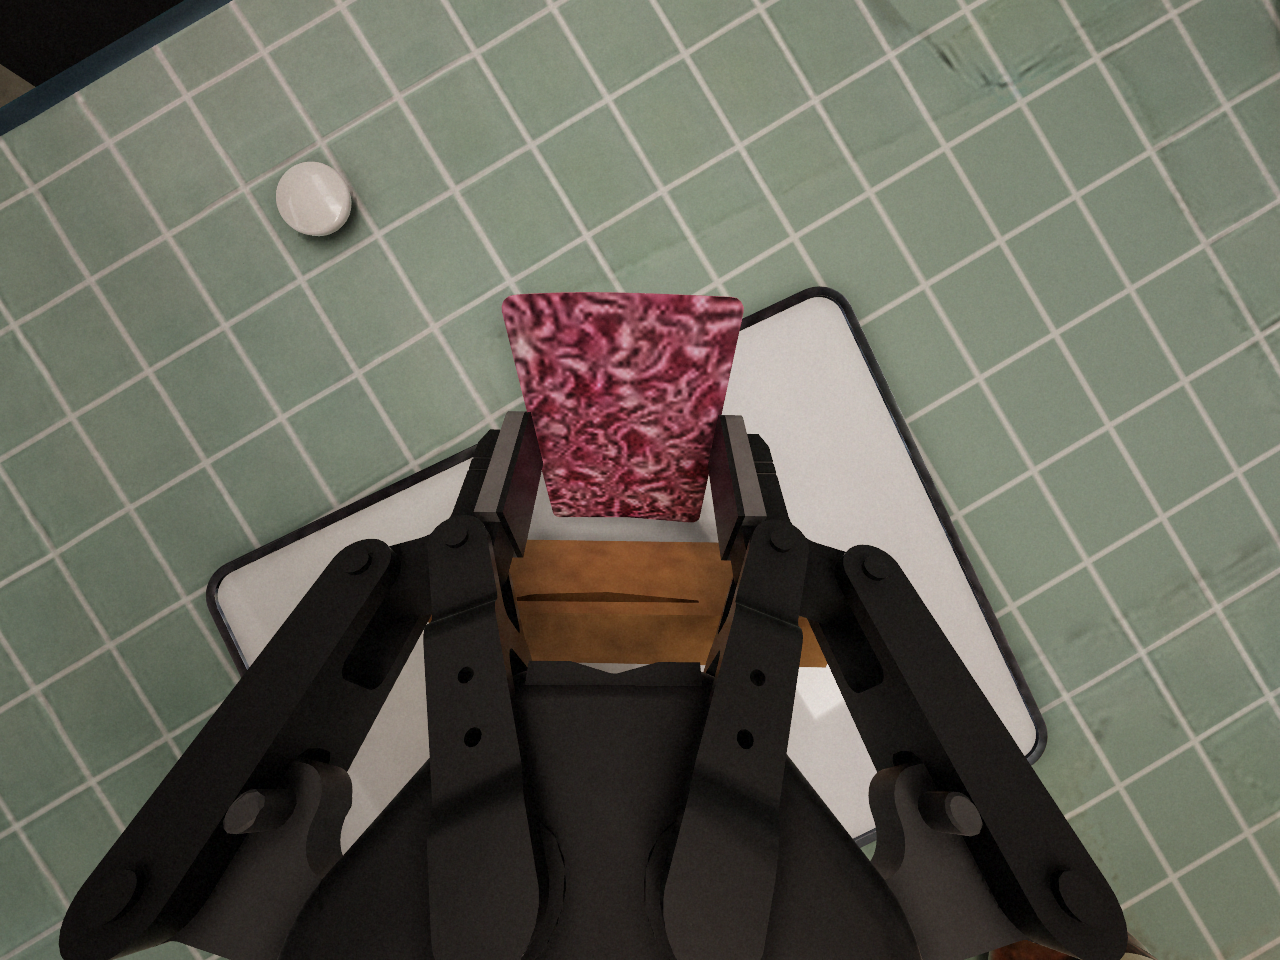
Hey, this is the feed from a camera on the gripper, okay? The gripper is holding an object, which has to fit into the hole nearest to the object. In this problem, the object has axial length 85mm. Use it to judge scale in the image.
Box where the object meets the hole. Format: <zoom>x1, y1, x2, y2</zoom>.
<zoom>470, 250, 940, 720</zoom>
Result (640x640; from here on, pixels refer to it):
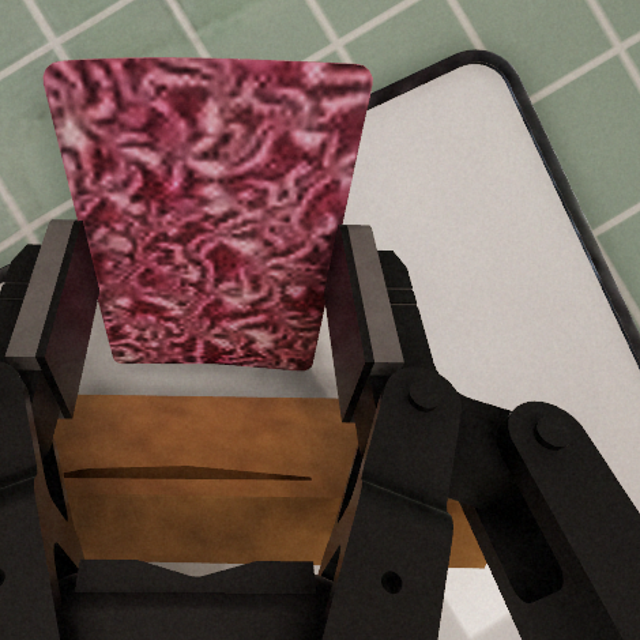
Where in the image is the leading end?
(213, 365)
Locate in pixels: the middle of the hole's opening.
(187, 472)
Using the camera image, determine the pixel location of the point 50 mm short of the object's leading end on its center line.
(211, 227)
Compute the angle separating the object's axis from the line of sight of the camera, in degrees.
36°
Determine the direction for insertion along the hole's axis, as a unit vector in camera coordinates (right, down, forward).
[0.00, 0.87, 0.49]
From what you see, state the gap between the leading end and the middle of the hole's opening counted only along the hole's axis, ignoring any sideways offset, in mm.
6 mm
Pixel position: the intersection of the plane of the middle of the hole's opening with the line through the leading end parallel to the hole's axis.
(213, 382)
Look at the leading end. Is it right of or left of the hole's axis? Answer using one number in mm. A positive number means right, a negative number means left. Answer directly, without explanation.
+8
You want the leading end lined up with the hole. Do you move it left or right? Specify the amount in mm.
Left, 8 mm
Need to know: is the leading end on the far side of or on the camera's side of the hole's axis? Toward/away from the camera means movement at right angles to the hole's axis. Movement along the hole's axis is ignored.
Far side
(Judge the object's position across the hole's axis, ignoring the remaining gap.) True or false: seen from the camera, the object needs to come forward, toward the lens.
True
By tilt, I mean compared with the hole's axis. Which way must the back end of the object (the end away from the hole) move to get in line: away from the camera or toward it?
Away from the camera
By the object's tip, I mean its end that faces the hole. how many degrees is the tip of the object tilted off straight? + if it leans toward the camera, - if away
-18°
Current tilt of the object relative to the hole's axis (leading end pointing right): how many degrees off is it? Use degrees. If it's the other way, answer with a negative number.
0
